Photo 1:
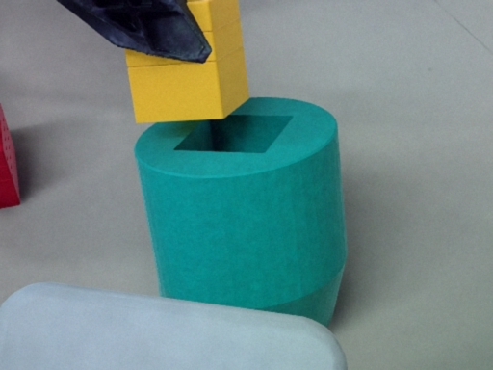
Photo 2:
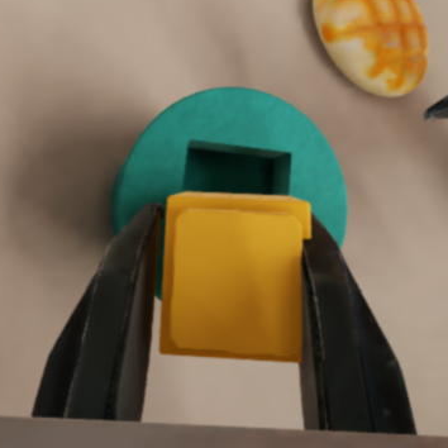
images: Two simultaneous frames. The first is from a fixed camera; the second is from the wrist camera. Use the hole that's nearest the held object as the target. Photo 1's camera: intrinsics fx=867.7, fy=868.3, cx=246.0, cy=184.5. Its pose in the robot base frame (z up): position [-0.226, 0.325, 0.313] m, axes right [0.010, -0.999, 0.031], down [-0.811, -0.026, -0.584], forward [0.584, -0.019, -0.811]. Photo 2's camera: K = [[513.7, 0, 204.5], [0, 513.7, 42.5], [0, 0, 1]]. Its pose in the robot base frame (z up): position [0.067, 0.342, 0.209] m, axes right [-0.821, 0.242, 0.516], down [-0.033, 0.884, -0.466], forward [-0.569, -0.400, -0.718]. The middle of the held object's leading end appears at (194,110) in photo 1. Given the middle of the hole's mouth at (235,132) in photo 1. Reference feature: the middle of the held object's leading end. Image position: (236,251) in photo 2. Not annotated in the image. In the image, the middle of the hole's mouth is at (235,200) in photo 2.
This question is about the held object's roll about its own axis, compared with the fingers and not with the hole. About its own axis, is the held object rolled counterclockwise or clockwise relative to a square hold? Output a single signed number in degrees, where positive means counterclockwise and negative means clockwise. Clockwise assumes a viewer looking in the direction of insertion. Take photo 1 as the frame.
-1

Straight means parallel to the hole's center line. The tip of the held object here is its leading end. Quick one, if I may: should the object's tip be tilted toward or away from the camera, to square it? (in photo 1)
Away

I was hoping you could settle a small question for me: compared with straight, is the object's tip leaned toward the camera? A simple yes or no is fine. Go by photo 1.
Yes

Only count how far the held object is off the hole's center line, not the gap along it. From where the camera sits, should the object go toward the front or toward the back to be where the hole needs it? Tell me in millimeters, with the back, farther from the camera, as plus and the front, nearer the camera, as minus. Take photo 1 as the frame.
-5 mm

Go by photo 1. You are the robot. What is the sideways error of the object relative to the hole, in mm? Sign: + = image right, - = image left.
-13 mm

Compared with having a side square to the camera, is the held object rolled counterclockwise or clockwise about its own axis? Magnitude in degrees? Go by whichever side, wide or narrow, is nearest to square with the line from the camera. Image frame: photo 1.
clockwise, 21°

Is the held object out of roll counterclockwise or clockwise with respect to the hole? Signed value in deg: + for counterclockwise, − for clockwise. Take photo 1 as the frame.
5
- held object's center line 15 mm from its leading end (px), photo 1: (188,68)
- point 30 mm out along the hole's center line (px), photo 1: (224,49)
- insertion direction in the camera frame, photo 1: [0.12, 0.90, 0.42]
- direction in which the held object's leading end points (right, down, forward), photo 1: [0.12, 0.95, 0.28]
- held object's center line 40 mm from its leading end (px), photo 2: (236,277)
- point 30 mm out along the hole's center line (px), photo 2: (252,200)
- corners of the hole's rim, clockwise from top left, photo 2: (188,139), (291,152), (284,264), (174,251)
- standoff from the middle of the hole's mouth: 8 mm
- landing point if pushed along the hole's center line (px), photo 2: (232,248)
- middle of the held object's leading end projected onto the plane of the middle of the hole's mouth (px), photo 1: (197,132)
